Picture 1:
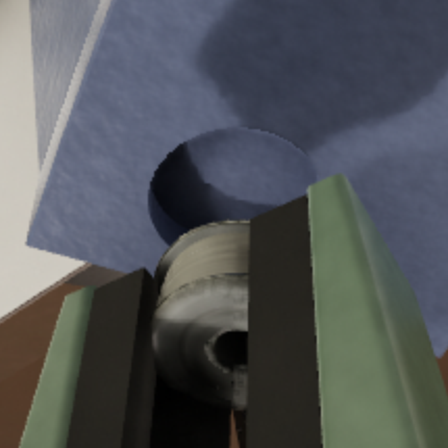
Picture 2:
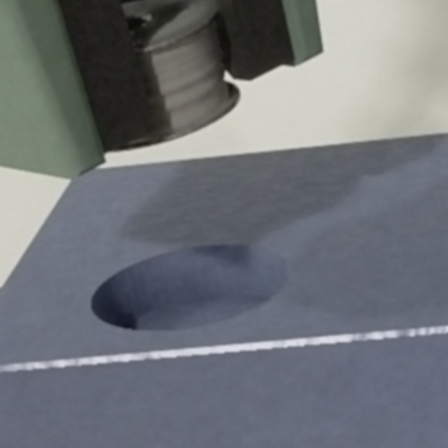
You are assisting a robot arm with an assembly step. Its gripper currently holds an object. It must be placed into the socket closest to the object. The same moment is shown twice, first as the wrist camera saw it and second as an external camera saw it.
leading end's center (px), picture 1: (240, 285)
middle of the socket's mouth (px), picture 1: (235, 201)
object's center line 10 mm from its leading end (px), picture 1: (238, 340)
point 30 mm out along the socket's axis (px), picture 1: (245, 348)
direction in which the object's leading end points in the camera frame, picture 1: [0.00, -0.67, 0.75]
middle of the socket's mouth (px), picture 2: (190, 285)
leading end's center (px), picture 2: (152, 121)
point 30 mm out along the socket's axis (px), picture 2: (138, 44)
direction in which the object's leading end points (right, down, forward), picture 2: [0.19, 0.82, 0.54]
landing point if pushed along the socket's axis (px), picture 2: (186, 280)
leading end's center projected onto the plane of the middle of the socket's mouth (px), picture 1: (234, 191)
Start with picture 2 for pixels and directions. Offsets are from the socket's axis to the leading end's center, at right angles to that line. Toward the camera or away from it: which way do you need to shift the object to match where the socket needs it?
Toward
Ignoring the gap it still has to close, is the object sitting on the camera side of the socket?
No
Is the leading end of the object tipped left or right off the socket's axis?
right
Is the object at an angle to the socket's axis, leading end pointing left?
no
